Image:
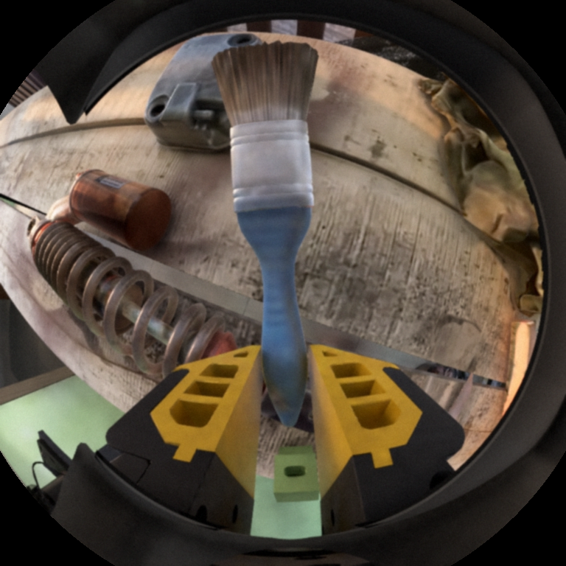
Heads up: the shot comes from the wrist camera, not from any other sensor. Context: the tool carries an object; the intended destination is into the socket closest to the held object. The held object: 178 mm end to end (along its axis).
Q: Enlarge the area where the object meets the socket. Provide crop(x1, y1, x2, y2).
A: crop(230, 380, 380, 530)
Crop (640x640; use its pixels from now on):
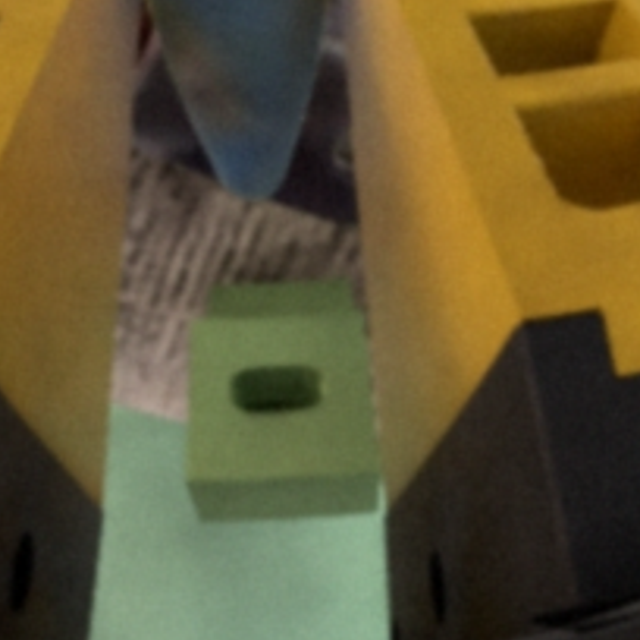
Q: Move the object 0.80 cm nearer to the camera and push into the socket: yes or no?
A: No. Swing the object's back end 2.7° nearer to the camera, pivoting on its leading end. Then make that move, and slide it straight in.
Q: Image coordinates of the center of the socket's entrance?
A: (277, 388)
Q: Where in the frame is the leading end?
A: (253, 193)
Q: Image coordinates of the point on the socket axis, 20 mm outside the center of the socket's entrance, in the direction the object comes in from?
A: (270, 328)
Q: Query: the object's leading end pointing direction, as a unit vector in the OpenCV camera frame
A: [0.06, 0.97, 0.24]
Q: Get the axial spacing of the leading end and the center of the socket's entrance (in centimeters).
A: 4.17 cm
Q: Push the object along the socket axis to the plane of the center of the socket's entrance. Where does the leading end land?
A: (271, 345)
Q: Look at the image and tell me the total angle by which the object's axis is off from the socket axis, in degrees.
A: 2.9°
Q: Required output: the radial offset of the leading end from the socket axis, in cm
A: 0.80 cm
